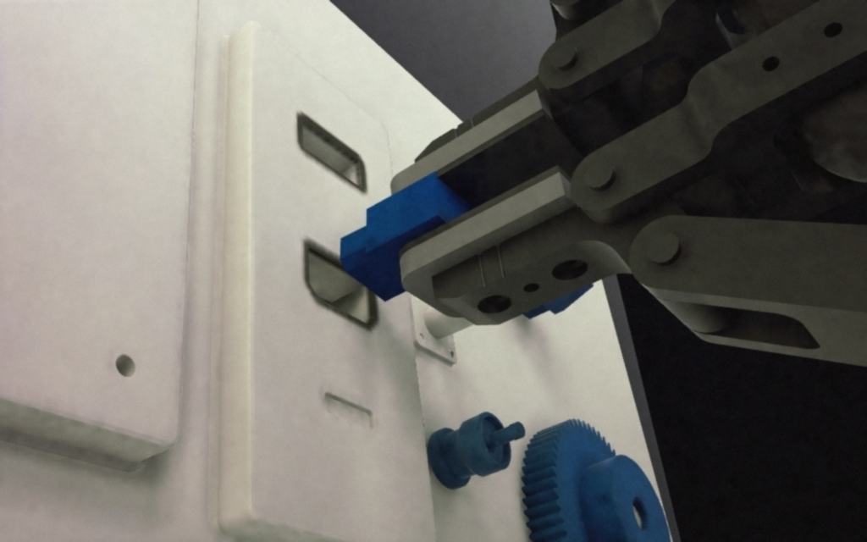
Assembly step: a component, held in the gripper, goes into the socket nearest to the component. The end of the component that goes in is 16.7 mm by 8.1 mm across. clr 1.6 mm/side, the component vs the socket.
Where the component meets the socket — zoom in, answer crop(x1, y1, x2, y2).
crop(280, 180, 440, 340)
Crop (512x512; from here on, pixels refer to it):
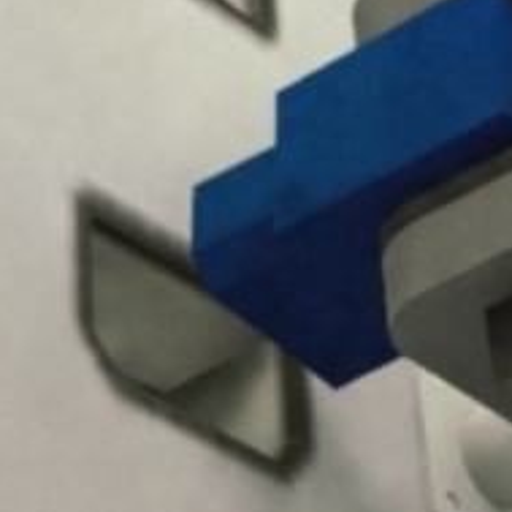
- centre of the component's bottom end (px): (274, 297)
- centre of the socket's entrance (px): (198, 345)
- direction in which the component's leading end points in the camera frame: [-0.81, 0.40, 0.44]
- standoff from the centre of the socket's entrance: 5 mm
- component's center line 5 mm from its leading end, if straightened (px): (333, 265)
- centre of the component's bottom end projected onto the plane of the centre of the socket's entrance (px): (218, 326)

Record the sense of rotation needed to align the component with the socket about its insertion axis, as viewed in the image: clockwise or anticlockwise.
anticlockwise

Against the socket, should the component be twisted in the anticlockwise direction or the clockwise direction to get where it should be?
anticlockwise

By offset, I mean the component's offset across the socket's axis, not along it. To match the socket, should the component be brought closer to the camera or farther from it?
Closer

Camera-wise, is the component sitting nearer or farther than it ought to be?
farther

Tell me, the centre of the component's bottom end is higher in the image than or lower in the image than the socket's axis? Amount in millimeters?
0 mm
